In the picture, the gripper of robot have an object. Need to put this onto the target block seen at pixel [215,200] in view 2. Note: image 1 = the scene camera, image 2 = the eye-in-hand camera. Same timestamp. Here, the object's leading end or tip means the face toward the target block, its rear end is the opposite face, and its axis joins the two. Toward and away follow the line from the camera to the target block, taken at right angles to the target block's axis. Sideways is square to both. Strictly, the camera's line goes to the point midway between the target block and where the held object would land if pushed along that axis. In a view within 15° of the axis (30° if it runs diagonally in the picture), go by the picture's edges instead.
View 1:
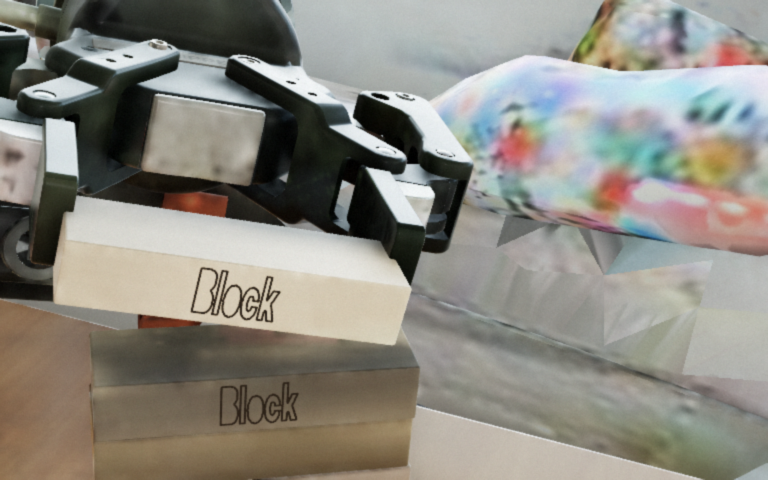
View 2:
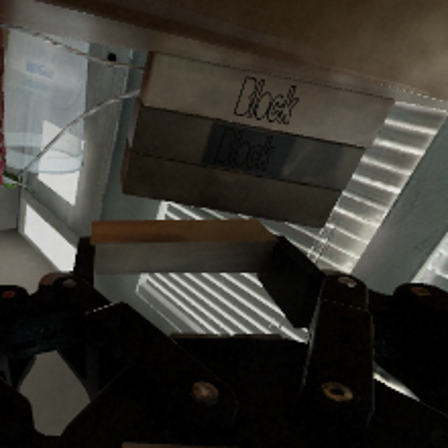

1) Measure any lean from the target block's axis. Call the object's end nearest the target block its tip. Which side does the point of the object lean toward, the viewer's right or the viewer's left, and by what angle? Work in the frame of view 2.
The viewer's left, 11°
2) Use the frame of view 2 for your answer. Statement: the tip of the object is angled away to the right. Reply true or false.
false
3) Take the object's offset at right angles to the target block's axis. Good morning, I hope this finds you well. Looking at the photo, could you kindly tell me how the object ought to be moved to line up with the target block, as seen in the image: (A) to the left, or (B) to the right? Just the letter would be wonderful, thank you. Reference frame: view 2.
B
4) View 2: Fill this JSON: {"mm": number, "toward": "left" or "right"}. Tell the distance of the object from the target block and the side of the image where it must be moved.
{"mm": 10.1, "toward": "right"}
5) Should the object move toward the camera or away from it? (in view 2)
toward
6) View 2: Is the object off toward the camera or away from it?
away
